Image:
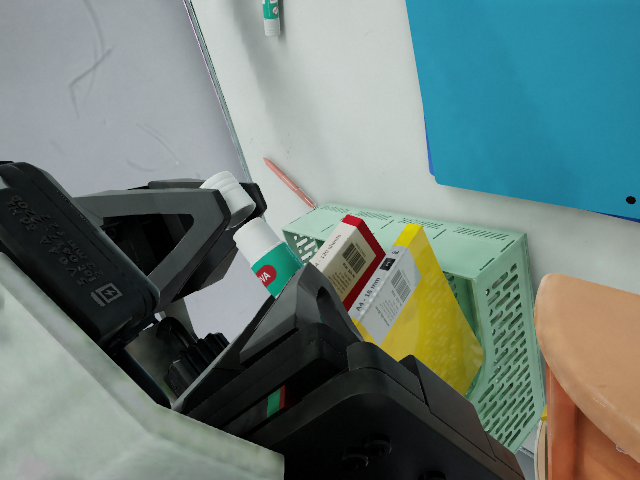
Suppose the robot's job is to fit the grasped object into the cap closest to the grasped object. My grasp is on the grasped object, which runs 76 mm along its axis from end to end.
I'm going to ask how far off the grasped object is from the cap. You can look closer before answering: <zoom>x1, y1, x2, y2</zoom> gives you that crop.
<zoom>180, 160, 320, 300</zoom>
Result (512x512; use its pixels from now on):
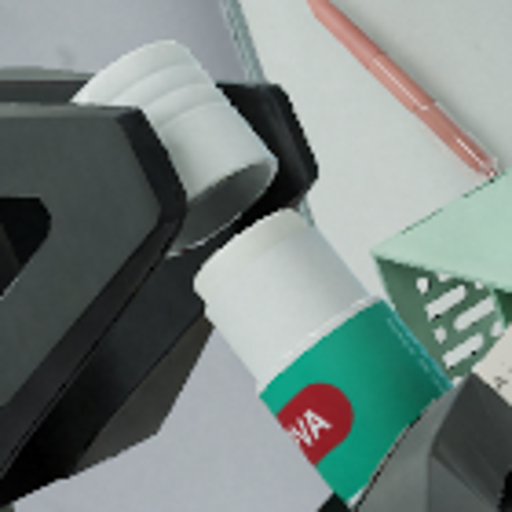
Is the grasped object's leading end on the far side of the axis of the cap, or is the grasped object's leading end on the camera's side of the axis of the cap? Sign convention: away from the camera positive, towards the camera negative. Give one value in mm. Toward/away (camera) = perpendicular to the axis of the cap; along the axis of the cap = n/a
-4.8
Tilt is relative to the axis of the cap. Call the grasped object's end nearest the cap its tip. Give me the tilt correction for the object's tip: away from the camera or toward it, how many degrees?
Away from the camera, 3.7°
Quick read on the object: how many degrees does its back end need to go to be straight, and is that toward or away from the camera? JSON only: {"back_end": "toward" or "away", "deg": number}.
{"back_end": "toward", "deg": 3.7}
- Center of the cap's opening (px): (215, 208)
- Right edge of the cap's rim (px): (271, 165)
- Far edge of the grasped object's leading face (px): (250, 255)
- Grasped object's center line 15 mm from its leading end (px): (317, 340)
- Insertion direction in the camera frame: [-0.63, -0.77, 0.13]
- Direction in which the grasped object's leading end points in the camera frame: [-0.62, -0.78, 0.07]
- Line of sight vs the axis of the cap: 73.4°
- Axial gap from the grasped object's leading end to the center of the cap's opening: 7.3 mm
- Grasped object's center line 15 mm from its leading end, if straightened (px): (316, 339)
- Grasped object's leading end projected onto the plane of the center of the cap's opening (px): (207, 200)
